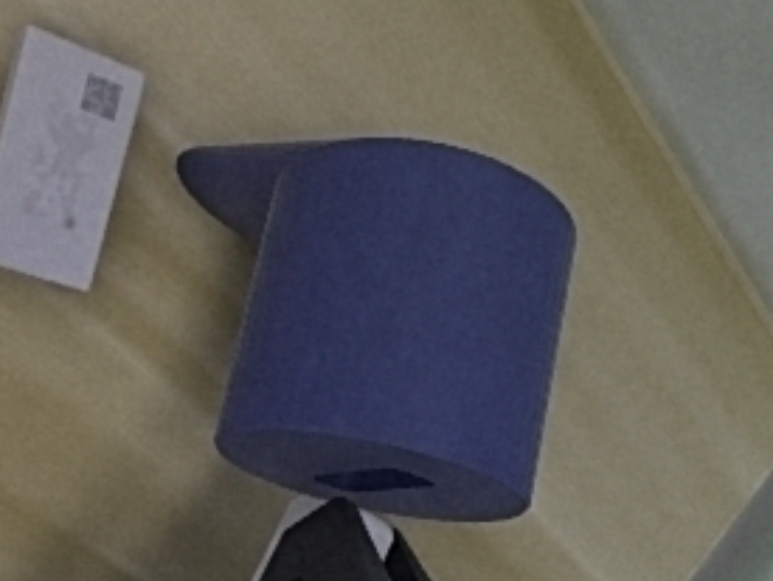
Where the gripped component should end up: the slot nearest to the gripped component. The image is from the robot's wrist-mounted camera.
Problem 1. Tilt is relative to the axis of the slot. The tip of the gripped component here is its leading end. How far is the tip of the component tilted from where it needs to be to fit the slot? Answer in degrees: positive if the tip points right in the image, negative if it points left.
+14°
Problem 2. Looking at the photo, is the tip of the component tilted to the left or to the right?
To the right.
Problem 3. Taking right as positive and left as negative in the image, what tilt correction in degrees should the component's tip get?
-14°
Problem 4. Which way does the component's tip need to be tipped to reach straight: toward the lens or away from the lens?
Away from the lens, by 2°.
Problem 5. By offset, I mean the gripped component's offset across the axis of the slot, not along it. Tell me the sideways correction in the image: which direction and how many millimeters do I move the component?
Right, 3 mm
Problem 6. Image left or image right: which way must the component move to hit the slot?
Image right
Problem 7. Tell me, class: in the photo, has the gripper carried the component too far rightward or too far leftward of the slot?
It has carried it too far leftward.
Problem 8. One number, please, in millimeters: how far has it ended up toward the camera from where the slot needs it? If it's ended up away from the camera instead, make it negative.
-4 mm
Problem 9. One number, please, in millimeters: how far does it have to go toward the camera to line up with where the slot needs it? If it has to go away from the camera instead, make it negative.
+4 mm
